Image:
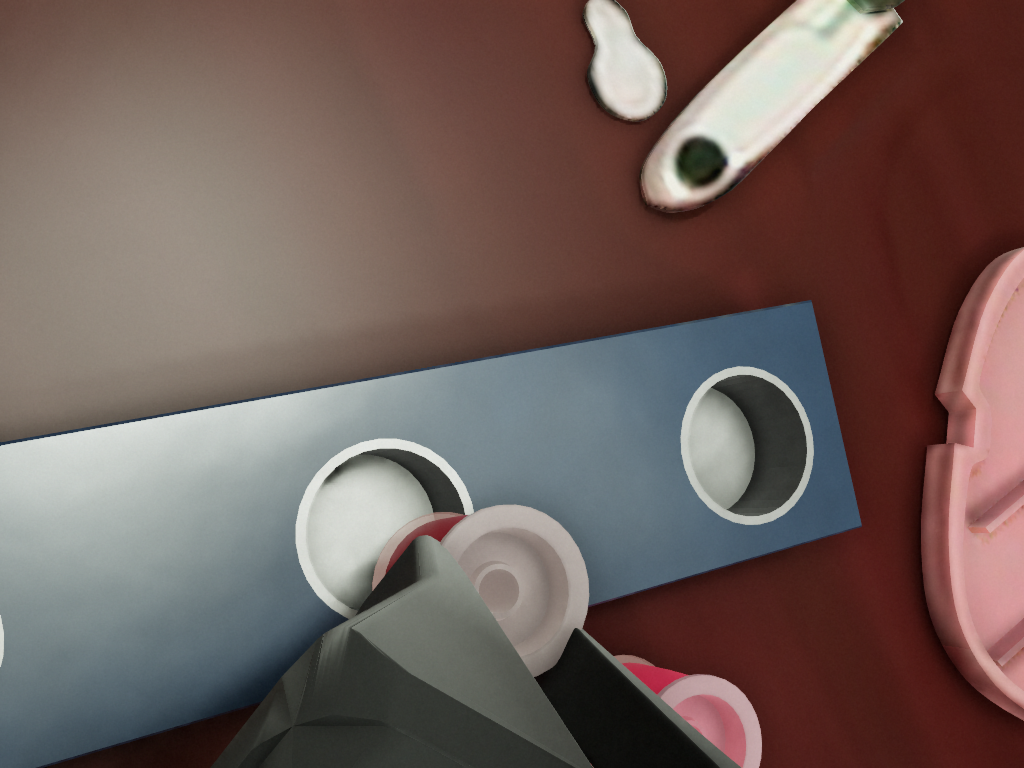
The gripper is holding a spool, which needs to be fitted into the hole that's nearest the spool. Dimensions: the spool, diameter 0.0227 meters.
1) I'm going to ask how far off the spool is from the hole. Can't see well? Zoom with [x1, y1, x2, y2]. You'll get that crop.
[150, 258, 660, 768]
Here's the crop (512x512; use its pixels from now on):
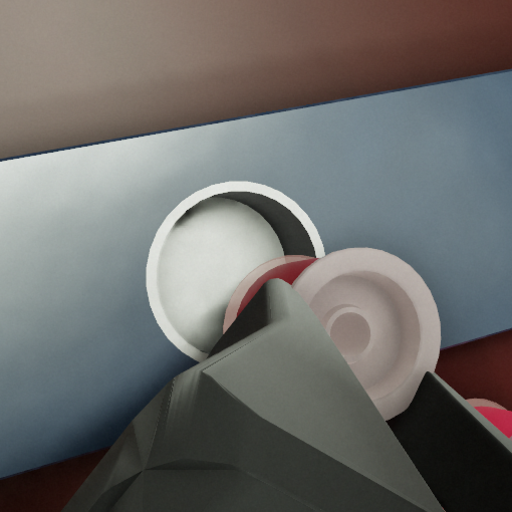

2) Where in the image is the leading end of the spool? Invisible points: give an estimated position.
(293, 329)

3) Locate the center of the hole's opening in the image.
(239, 274)

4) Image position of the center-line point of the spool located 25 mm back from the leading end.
(355, 334)

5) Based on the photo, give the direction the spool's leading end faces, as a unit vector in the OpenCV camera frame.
[-0.38, 0.15, 0.91]

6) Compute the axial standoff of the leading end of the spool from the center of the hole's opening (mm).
1.4 mm

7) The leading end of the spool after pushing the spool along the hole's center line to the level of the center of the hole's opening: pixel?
(291, 329)

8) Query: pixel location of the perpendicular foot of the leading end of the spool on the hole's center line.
(242, 274)

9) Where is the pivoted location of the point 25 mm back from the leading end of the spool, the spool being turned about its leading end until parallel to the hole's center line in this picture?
(354, 340)

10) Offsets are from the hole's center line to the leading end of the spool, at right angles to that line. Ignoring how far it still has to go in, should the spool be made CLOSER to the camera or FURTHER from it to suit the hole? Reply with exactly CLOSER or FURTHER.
CLOSER

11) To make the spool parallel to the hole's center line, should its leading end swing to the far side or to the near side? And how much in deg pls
0 degrees

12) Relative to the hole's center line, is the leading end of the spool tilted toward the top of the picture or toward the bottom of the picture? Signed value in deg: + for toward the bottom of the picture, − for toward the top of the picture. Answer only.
2

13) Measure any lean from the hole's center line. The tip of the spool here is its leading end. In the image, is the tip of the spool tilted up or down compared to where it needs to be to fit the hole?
down

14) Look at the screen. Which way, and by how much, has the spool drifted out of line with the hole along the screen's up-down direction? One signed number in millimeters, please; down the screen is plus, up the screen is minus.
+7.4 mm

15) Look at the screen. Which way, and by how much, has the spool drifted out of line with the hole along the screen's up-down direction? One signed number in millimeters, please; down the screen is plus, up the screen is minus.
+7.4 mm
